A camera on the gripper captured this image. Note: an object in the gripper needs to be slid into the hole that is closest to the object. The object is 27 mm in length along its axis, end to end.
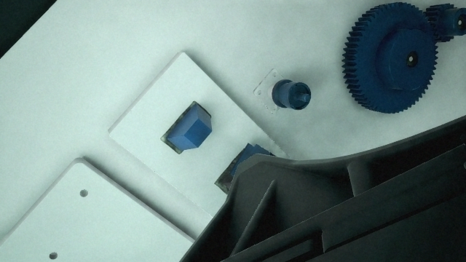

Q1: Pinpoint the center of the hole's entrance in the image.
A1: (239,173)
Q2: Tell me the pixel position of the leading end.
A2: (245,161)
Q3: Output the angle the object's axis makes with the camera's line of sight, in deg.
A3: 28
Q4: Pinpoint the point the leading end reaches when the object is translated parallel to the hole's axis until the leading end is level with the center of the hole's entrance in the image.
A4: (243,160)
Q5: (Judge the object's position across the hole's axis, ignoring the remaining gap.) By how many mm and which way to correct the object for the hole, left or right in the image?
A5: 2.0 mm left
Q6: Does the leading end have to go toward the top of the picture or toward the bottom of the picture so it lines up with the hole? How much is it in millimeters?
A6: 6.9 mm down
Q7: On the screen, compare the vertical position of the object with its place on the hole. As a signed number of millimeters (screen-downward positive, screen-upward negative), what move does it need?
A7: +6.9 mm
